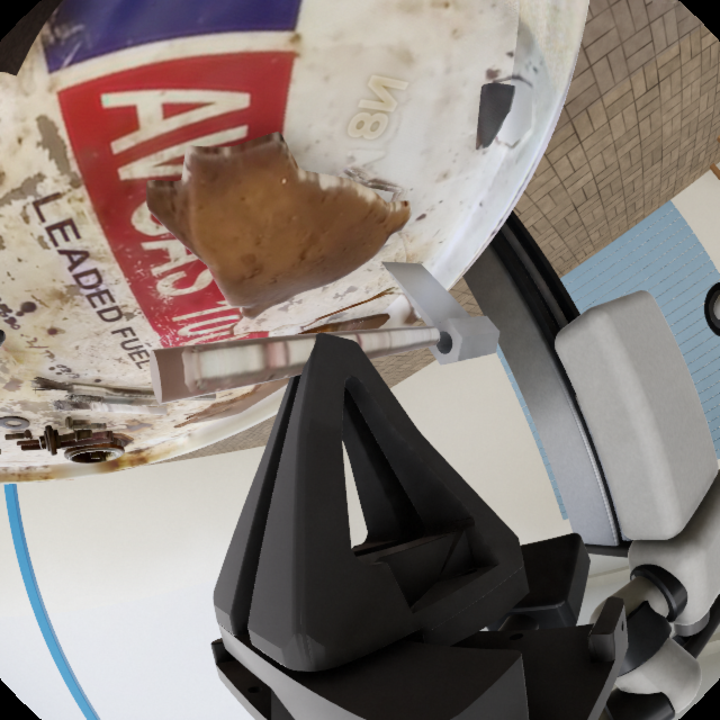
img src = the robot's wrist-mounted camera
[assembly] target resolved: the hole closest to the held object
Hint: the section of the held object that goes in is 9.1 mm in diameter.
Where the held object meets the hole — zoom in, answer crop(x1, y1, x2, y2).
crop(340, 270, 460, 390)
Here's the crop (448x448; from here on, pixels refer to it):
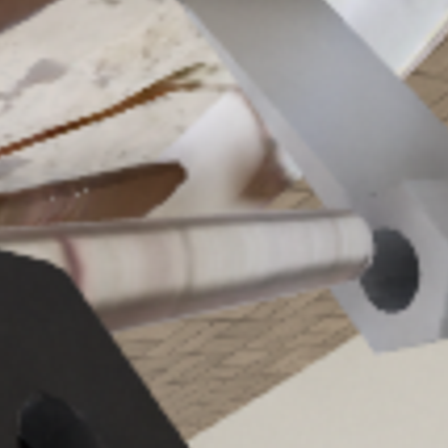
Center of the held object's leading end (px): [344, 244]
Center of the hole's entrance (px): [388, 270]
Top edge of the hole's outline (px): [381, 227]
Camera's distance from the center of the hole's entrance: 14.4 cm
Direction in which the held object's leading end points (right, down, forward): [0.69, -0.13, 0.71]
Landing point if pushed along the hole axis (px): [371, 241]

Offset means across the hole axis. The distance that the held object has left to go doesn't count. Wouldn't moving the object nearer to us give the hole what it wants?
Yes

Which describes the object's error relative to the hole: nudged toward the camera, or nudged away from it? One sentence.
It's nudged away from the camera.

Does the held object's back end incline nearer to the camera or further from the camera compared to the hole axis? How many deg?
Nearer, 14 degrees
